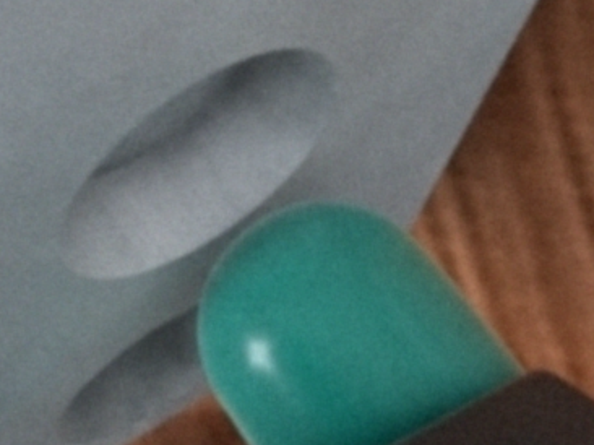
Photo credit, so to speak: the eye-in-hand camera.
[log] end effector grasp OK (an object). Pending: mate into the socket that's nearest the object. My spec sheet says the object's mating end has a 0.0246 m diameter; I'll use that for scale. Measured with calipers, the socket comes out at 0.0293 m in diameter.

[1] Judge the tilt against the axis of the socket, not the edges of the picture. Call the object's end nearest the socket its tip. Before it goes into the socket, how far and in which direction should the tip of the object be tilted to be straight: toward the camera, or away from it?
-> 15.1° away from the camera
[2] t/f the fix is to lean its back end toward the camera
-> true
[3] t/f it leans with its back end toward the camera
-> false
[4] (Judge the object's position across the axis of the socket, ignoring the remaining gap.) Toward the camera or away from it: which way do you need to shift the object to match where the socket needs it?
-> Toward
